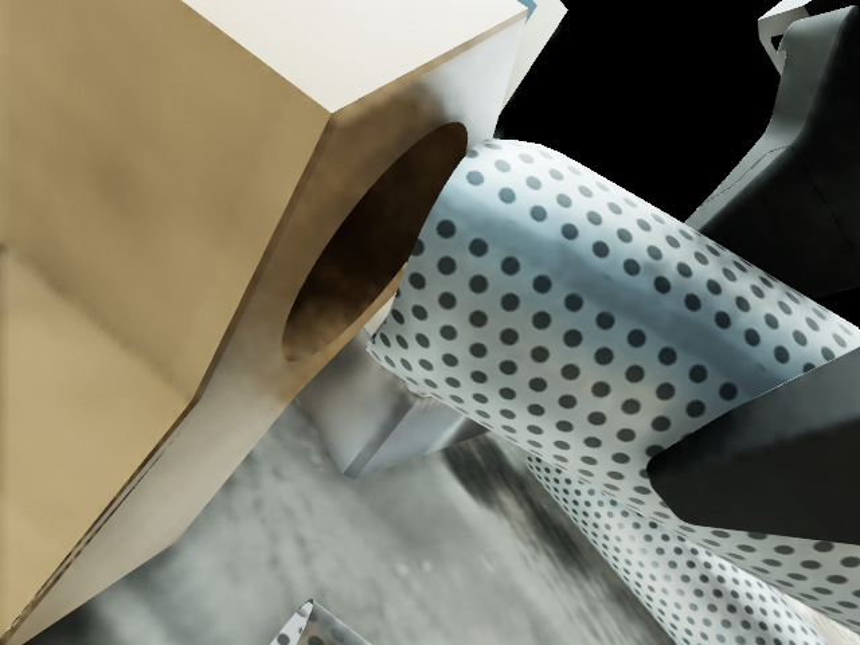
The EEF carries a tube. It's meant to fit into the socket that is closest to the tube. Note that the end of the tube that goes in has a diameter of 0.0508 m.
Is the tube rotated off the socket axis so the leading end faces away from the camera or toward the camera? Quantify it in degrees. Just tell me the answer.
Toward, 7°
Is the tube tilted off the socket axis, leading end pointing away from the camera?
No
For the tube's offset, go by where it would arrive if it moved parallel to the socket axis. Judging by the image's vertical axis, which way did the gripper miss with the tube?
Up
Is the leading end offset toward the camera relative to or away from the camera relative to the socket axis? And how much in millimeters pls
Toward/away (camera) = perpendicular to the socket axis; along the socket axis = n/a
Away, 1.4 mm
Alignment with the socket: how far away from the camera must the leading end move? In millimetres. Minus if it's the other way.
-1.4
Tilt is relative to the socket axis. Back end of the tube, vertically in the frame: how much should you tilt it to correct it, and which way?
8°, down
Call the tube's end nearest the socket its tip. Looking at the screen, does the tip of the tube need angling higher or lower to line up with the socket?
Higher
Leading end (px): (423, 239)
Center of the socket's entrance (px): (381, 251)
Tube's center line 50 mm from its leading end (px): (644, 366)
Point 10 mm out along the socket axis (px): (423, 283)
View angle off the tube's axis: 87°
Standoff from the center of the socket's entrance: 4.9 mm
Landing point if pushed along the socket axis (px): (403, 224)
